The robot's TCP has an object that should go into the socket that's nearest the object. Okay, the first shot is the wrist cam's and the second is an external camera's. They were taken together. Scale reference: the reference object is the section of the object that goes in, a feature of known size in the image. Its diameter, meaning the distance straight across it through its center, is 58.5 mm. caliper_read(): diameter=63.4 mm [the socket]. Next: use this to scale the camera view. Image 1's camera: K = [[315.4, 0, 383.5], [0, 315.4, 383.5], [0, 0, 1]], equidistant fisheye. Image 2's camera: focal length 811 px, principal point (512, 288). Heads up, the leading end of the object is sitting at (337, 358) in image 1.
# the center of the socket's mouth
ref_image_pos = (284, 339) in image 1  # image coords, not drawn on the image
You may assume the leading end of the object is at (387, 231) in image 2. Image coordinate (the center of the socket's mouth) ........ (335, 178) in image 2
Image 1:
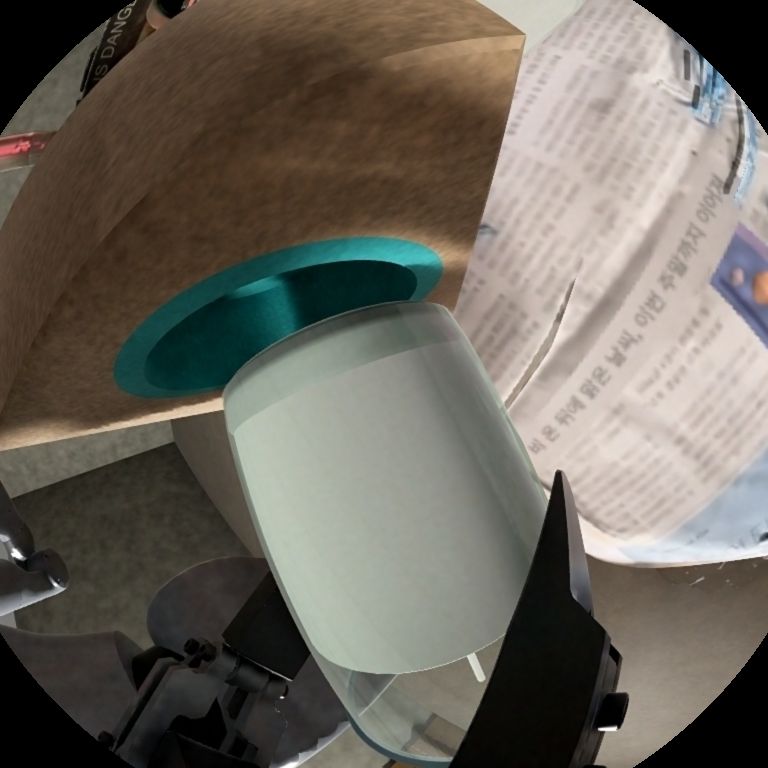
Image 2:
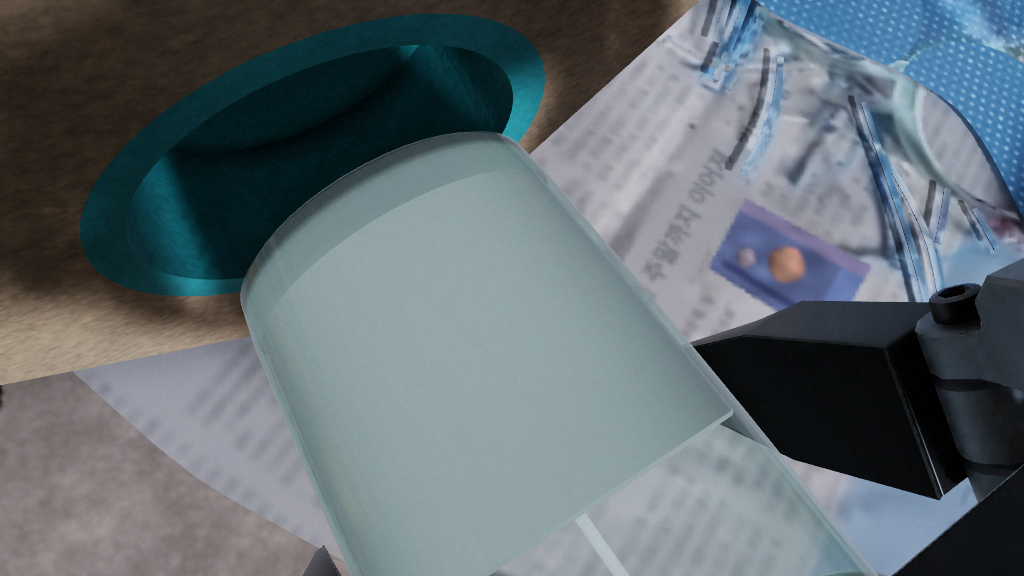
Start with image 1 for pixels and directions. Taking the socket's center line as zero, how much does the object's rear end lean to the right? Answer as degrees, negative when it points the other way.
0
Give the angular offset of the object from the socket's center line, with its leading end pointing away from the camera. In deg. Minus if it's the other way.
+6
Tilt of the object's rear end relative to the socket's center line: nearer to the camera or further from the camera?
nearer
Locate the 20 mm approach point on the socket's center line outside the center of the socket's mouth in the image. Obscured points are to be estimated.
(315, 423)
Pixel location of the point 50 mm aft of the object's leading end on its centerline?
(421, 561)
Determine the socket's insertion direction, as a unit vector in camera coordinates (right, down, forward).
[-0.37, -0.93, 0.02]
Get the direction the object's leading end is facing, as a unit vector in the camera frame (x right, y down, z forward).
[-0.38, -0.92, 0.12]
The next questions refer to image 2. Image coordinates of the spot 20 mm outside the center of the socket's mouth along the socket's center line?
(387, 287)
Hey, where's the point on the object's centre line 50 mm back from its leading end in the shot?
(546, 491)
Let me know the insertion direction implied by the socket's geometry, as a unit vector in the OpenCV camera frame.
[-0.45, -0.86, 0.23]
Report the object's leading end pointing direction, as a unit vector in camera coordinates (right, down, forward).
[-0.53, -0.81, 0.26]
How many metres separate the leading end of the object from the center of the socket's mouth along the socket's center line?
0.008 m
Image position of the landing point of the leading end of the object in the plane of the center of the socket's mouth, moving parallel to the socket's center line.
(366, 189)
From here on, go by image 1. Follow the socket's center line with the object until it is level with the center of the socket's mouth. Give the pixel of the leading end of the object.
(324, 324)
